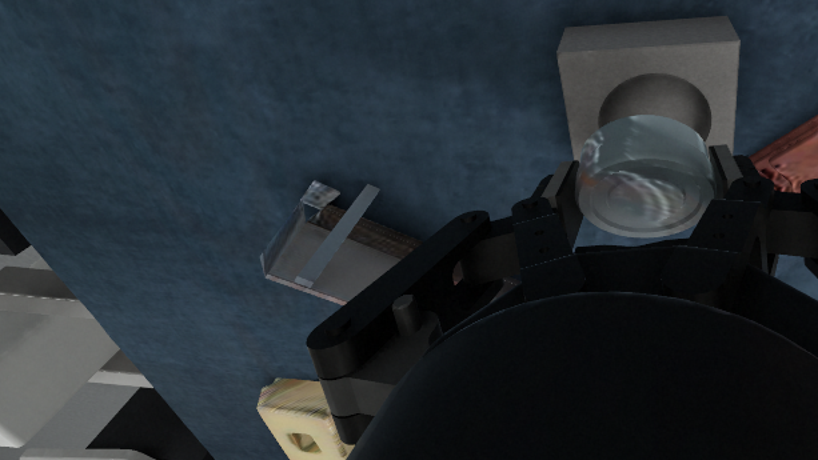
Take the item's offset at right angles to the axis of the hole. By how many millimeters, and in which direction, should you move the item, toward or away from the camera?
6.2 mm away from the camera
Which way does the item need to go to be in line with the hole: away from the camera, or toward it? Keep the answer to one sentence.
It needs to go away from the camera.
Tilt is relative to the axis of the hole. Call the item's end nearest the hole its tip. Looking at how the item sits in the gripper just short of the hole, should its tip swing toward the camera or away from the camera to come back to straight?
Its tip should swing 12° away from the camera.
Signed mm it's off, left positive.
5.7 mm
